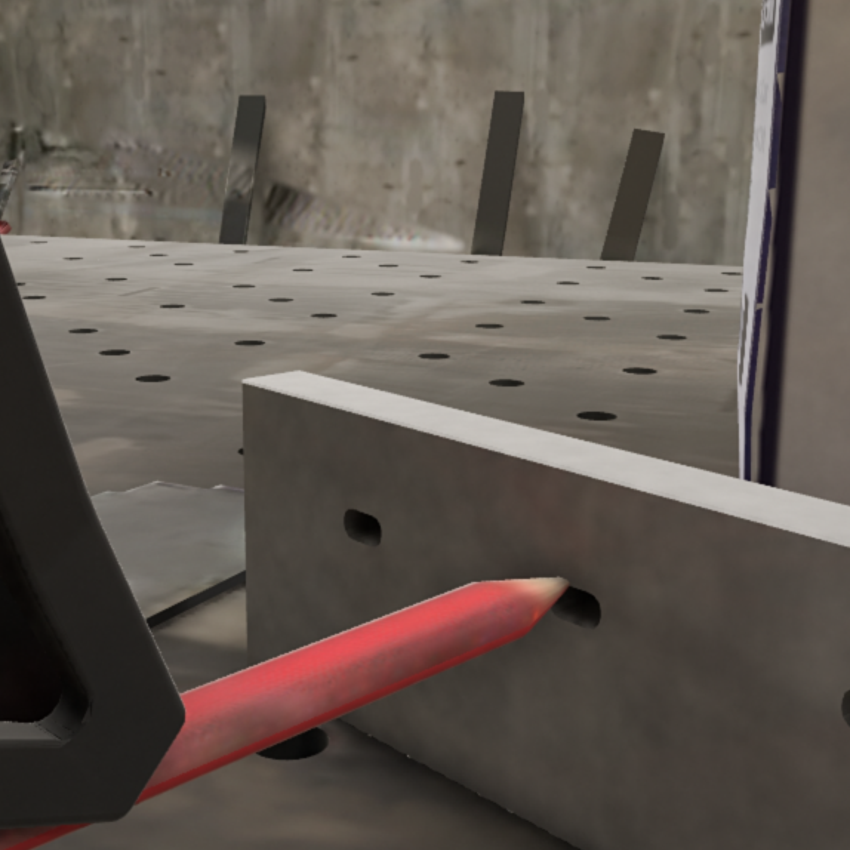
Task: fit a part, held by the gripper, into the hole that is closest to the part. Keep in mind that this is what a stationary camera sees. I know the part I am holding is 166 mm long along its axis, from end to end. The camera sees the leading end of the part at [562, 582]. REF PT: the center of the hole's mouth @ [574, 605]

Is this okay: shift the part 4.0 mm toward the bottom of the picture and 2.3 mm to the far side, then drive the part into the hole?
No. Swing the part's tail end 3° toward the top of the picture, pivoting on its leading end. Then make that move, and slide it straight in.
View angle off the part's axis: 44°
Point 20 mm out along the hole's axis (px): [485, 636]
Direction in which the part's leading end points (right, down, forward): [0.75, -0.21, 0.63]
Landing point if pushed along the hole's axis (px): [575, 578]
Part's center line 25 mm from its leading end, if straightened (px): [447, 620]
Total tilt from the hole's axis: 3°
